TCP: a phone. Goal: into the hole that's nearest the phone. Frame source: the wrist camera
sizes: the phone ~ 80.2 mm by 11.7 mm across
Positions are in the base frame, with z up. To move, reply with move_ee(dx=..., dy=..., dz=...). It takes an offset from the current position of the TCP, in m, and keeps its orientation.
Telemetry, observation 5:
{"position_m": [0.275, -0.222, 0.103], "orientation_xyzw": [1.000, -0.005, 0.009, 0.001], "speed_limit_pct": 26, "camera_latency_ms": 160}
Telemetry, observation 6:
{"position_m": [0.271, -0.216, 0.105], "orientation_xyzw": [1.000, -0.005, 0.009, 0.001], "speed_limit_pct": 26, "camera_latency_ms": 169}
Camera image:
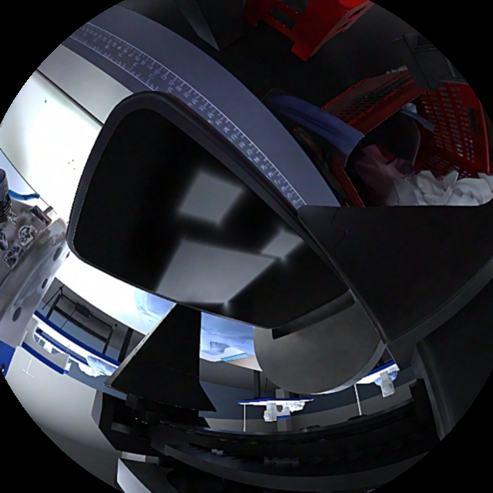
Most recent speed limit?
26%
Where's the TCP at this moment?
[0.271, -0.216, 0.105]
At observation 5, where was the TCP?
[0.275, -0.222, 0.103]
